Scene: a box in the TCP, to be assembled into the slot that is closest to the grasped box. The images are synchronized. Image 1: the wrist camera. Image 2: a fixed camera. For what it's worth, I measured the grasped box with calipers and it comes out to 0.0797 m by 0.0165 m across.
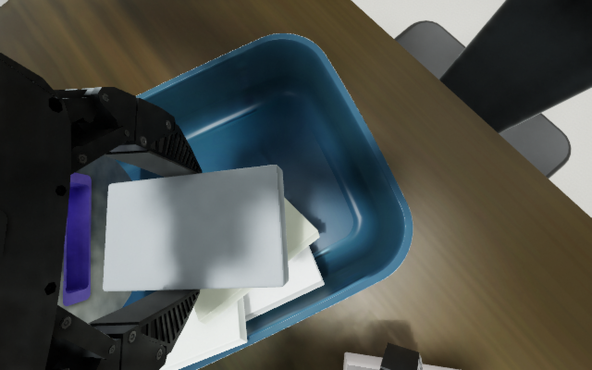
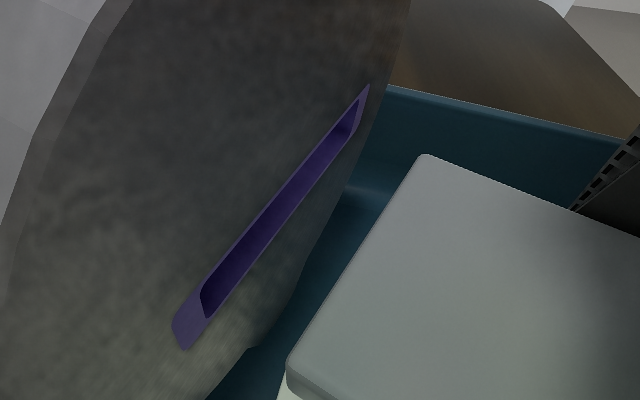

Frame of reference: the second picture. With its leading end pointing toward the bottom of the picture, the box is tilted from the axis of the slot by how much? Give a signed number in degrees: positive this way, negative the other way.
1

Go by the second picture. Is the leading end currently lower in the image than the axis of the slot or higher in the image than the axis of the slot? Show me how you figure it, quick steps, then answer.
Leading end at [363, 248], slot at [296, 190]
Gap along the axis ≈ 24.0 mm
Pushed straight in, it lands at [289, 208]
Its miss has a component of 19.2 px toward the bottom of the picture
Scale that way ≈ 3.49 px/mm
Offset = 19.2 / 3.49 = 5.5 mm
Answer: lower

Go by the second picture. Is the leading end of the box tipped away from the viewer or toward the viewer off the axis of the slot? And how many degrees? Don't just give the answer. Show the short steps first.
If it were straight, the box would be seen about 88° from end-on
It's seen about 81° from end-on
Its back end leans 88 - 81 = 7° toward the viewer, so its leading end points away from the viewer
Answer: 7° away

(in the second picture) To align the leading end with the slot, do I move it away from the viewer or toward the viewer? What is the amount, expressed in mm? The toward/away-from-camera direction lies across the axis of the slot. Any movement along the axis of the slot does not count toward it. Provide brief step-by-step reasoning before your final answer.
The second picture: leading end at [363, 248], slot at [296, 190]
The first picture: leading end at [113, 235], slot at [78, 235]
Let g be the gap along the axis, d the offset away from the second picture's camera, and s the offset downward in the second picture
s ≈ 5.5 mm
In the second picture it looks 23.8 mm out along the axis: 0.96 g + 0.26 d - 0.01 s = 23.8
In the first picture it looks 3.4 mm across the axis (down is positive): -0.52 d + 0.85 s = 3.4
Solving: g = 24.2 mm, d = 2.5 mm
Answer: 2.5 mm toward
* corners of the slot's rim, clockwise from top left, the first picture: [68, 181], [89, 185], [88, 288], [65, 294]
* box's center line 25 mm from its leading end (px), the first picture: [141, 233]
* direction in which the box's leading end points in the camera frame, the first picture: [-0.98, 0.10, 0.18]
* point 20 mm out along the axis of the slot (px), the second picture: [358, 223]
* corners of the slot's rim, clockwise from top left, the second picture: [360, 95], [350, 135], [206, 322], [197, 290]
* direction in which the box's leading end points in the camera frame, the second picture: [-0.86, -0.41, 0.31]
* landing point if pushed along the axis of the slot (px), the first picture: [84, 239]
